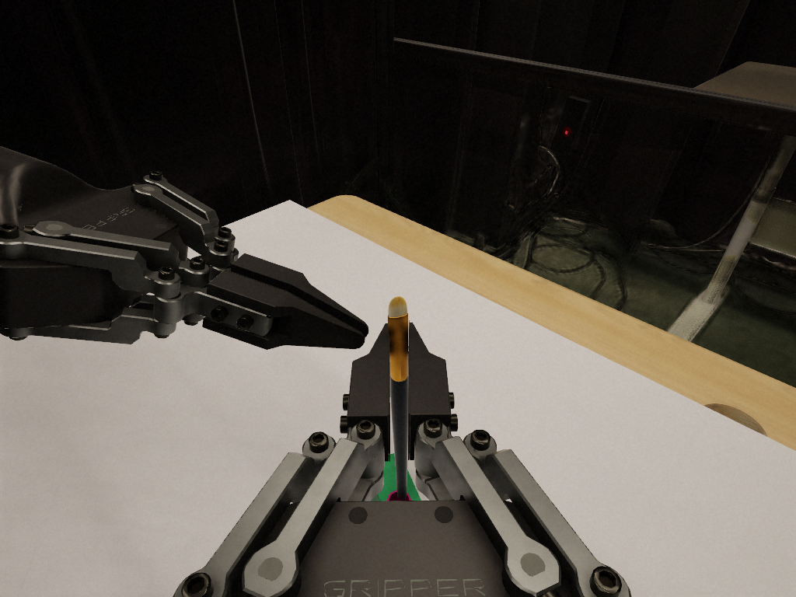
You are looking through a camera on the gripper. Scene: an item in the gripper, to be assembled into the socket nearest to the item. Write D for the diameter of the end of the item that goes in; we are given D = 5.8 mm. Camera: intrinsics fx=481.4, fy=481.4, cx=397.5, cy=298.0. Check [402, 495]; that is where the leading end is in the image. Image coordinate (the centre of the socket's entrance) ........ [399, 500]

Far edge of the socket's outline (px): [399, 491]
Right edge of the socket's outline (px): [409, 501]
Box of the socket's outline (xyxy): [389, 491, 409, 510]
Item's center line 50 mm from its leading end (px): [400, 448]
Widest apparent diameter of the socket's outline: 20 px
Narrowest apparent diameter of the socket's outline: 19 px
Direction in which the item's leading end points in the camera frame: [0.02, 0.74, 0.67]
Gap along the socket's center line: 0.0011 m
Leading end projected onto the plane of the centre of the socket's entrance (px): [402, 496]
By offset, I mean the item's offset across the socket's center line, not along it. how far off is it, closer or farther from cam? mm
farther, 2.5 mm
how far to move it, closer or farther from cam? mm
closer, 2.5 mm
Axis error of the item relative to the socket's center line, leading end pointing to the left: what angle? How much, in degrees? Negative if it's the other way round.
-1
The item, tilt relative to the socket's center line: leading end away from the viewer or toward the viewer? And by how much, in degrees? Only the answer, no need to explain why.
Away, 5°
